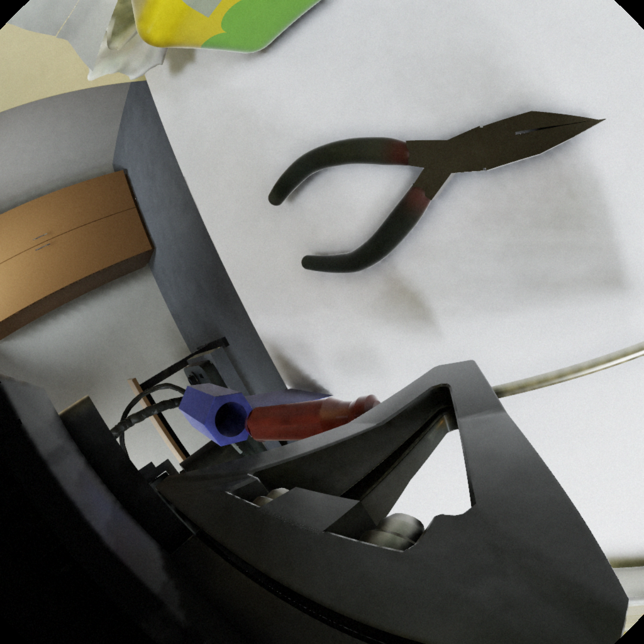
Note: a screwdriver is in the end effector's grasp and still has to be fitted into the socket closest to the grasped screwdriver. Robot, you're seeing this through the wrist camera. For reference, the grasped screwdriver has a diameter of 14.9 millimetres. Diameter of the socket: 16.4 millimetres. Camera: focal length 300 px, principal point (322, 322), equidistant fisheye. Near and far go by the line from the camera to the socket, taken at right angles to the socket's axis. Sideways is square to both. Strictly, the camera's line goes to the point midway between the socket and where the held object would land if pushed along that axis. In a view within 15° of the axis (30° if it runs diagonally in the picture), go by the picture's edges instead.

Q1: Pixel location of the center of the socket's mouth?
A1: (231, 419)
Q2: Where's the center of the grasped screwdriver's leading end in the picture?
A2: (252, 424)
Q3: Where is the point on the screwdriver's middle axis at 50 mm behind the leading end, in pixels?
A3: (351, 416)
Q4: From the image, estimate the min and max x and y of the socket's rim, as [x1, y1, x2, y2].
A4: [214, 401, 247, 437]
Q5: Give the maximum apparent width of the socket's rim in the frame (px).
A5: 36 px
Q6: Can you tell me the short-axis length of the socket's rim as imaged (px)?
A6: 32 px
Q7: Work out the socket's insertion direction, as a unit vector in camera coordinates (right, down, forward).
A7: [-0.69, 0.07, 0.72]
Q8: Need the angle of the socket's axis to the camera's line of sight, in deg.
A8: 29 deg
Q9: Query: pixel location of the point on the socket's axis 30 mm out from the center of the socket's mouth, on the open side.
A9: (267, 435)
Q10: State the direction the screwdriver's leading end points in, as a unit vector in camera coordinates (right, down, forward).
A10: [-0.78, 0.27, 0.56]
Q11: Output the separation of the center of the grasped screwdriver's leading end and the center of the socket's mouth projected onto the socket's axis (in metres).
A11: 0.0106 m
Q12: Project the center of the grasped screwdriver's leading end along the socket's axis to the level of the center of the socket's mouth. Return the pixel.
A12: (240, 419)
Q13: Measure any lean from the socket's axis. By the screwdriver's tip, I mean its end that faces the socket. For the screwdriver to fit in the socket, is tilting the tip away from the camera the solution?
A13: Yes
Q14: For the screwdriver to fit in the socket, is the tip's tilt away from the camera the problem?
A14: No
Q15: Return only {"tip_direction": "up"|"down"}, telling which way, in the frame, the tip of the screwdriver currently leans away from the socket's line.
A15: {"tip_direction": "down"}
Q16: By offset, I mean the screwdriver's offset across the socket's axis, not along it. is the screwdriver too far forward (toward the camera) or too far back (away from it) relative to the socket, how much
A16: too far back, 4.5 mm
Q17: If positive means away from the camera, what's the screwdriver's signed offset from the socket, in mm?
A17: +4.5 mm
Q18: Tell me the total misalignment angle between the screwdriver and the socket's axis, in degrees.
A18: 16 deg
